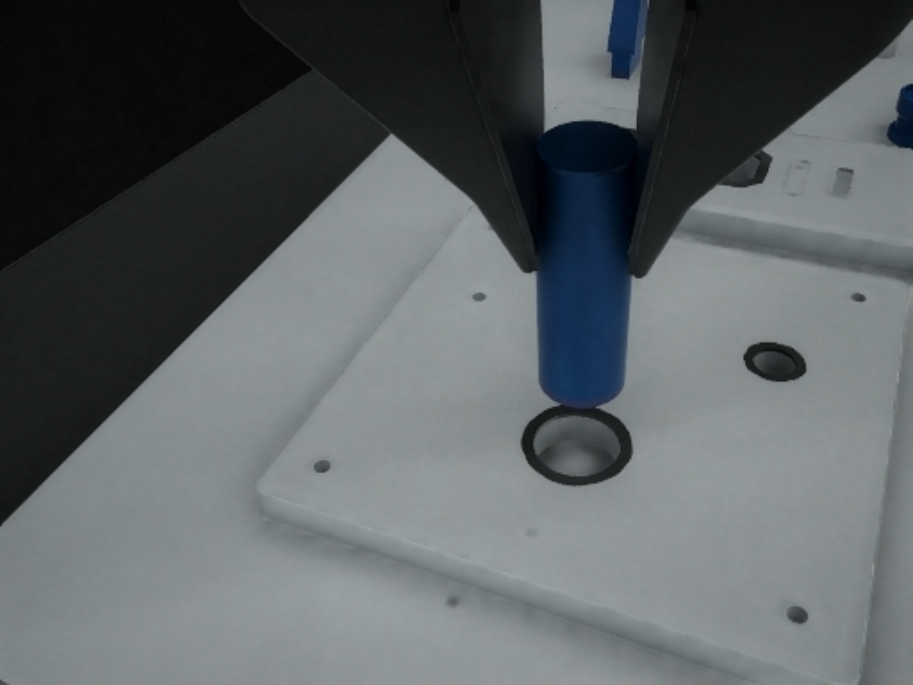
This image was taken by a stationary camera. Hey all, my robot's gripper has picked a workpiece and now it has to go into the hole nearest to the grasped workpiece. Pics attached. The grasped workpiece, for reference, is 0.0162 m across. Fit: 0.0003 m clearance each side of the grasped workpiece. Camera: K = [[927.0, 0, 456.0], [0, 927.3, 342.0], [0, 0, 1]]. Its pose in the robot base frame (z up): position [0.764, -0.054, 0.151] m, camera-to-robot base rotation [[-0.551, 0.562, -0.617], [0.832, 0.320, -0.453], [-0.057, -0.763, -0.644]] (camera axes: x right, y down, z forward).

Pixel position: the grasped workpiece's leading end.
(581,378)

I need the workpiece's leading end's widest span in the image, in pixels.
87 px

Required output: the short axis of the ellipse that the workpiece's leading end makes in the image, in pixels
61 px

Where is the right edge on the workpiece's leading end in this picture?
(625,380)

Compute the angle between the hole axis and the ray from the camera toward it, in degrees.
44°

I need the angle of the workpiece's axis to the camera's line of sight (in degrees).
45°

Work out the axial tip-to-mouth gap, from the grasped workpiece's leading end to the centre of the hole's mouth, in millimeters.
17 mm

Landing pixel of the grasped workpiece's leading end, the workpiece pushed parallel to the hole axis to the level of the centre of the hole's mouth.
(578,440)

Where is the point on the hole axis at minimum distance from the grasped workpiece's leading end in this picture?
(579,381)

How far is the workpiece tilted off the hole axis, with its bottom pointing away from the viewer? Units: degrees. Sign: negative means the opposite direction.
3

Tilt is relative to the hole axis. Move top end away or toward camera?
away

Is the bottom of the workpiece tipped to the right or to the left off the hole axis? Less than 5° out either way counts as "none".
none

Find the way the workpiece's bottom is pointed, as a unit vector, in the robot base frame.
[-0.05, -0.01, -1.00]

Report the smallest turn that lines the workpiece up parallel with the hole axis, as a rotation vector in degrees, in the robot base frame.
[0, -3, 0]

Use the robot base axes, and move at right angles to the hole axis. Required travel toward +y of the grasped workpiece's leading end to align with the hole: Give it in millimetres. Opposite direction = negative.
0

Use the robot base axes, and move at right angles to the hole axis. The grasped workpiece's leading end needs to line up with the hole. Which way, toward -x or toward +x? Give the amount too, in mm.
+x, 1 mm

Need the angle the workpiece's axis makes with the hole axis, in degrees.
3°
